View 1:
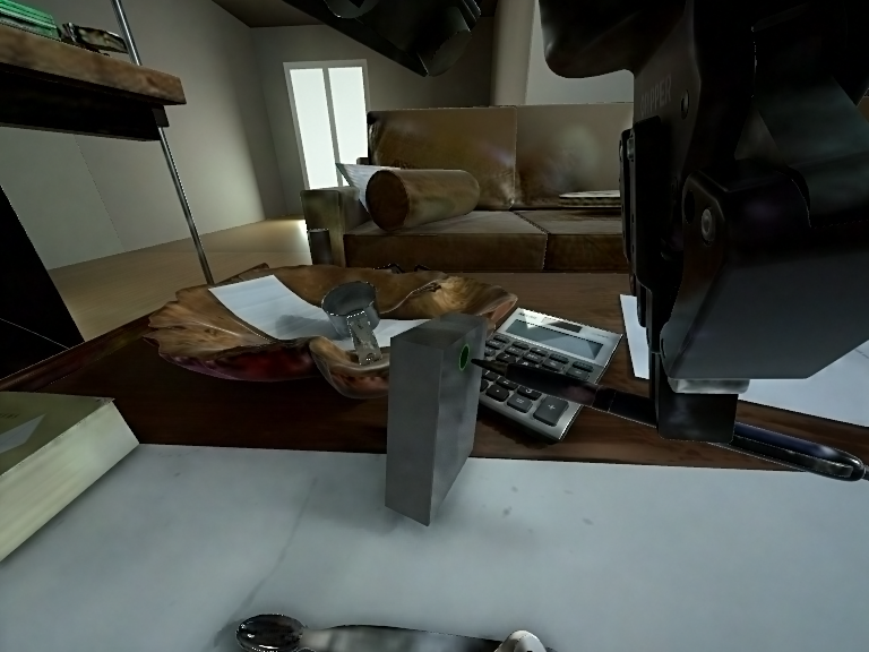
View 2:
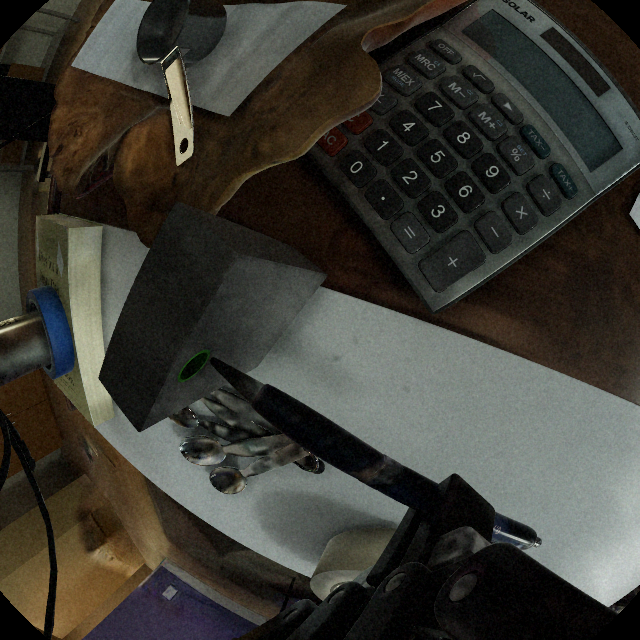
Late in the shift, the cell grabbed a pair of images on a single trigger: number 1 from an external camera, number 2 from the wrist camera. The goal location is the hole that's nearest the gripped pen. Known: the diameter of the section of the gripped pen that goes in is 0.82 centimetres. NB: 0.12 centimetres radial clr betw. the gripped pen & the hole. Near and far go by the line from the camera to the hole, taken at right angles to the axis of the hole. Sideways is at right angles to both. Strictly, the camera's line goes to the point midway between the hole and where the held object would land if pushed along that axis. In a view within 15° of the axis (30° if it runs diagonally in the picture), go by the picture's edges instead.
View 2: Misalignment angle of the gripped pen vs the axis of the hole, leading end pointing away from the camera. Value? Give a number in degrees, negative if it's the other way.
-1.3
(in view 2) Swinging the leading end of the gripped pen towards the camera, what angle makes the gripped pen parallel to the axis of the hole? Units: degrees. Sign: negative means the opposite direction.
-1.3
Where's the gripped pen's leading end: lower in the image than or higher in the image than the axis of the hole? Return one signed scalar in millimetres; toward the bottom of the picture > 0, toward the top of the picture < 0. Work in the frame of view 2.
-4.8
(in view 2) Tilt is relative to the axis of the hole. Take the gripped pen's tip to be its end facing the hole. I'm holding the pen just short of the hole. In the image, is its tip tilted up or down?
Down
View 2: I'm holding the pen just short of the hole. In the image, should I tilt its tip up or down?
Up
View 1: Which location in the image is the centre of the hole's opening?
(464, 357)
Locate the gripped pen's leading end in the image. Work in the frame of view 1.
(471, 360)
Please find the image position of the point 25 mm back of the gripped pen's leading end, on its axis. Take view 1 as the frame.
(525, 376)
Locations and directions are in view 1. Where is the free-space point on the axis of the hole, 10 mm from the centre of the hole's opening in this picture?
(485, 362)
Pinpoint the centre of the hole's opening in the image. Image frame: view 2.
(194, 366)
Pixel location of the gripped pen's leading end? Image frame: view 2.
(210, 358)
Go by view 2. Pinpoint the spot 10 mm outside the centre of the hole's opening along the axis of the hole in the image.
(218, 391)
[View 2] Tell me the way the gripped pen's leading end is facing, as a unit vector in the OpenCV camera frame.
[-0.82, -0.56, 0.05]
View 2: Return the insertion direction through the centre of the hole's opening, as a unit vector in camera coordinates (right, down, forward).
[-0.76, -0.64, 0.12]
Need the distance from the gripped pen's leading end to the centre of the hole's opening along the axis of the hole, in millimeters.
2.1 mm
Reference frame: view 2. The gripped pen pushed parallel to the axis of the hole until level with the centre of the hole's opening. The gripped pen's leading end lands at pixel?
(205, 353)
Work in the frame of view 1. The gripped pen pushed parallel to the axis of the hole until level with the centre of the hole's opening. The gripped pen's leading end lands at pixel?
(466, 359)
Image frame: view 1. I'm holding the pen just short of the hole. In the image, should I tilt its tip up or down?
Down
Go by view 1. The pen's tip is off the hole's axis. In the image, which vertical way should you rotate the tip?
Down
